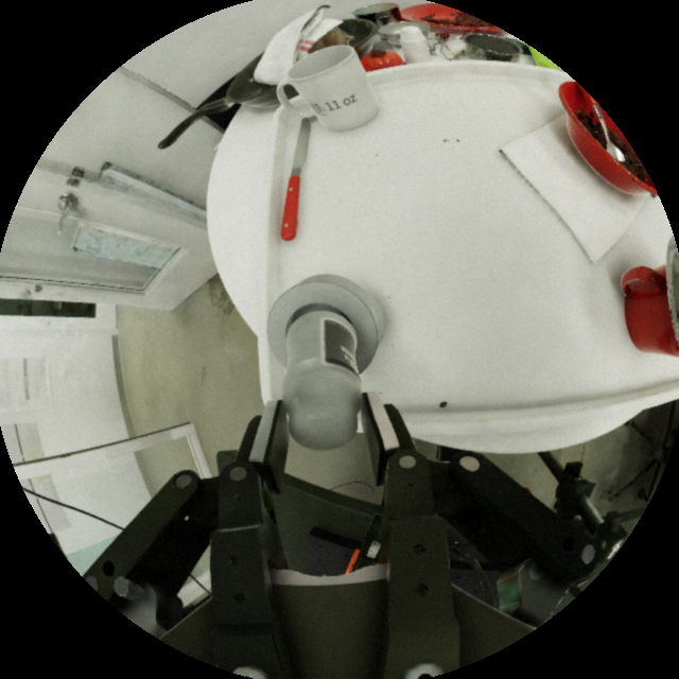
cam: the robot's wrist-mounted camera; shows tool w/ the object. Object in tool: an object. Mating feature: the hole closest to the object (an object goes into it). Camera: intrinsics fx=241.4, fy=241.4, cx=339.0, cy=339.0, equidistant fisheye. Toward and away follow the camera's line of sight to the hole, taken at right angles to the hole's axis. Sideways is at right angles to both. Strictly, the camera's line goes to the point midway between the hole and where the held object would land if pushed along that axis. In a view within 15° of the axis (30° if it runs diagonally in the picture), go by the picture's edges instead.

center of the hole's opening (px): (319, 338)
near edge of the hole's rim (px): (335, 307)
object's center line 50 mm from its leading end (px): (322, 400)
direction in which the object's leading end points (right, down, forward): [-0.07, -0.52, 0.85]
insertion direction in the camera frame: [0.14, -0.42, 0.90]
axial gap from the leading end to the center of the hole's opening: 0.92 cm
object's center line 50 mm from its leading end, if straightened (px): (299, 389)
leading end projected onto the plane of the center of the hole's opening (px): (324, 336)
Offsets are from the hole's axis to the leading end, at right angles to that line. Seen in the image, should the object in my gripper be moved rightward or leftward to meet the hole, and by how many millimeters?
Leftward, 2.0 mm
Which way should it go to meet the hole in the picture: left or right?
Left
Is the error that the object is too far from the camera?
No
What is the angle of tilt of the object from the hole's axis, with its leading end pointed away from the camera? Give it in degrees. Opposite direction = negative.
-1
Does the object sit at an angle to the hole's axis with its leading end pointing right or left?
left
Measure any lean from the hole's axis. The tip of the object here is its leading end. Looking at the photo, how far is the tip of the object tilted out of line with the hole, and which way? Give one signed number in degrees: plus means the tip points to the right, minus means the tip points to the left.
-13°
